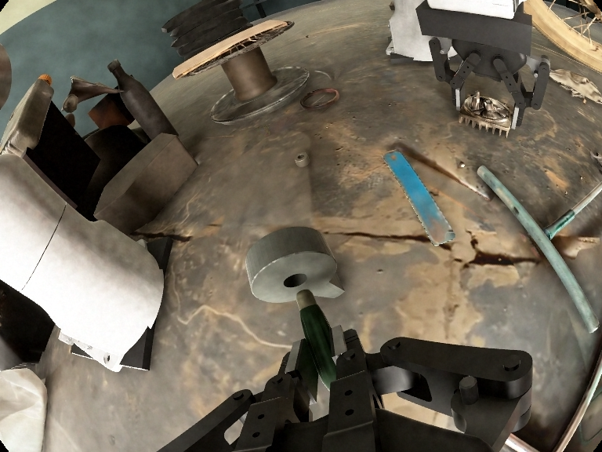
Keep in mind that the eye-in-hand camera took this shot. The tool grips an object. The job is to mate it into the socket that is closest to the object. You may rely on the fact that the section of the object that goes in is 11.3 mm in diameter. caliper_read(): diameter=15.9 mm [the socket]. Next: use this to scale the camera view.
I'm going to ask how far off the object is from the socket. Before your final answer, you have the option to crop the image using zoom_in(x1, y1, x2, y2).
zoom_in(270, 260, 370, 360)
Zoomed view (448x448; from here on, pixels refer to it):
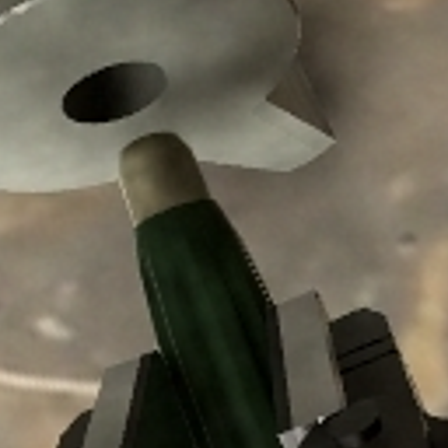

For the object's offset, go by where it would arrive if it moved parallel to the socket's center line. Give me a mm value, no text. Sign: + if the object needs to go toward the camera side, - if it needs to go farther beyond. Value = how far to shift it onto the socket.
2

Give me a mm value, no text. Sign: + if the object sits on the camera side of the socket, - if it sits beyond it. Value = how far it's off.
-2

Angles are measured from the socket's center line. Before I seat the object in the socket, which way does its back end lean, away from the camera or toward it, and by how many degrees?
Away from the camera, by 7 degrees.

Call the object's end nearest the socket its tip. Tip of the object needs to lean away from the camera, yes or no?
Yes
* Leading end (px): (146, 139)
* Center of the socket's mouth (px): (115, 93)
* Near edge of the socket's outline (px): (105, 67)
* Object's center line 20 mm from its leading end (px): (194, 267)
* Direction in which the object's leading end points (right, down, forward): [-0.32, -0.77, 0.55]
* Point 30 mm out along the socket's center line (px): (181, 279)
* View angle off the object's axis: 71°
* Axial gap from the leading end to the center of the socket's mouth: 8 mm
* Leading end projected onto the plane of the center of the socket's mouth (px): (130, 95)
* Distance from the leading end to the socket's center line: 3 mm
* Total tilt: 7°
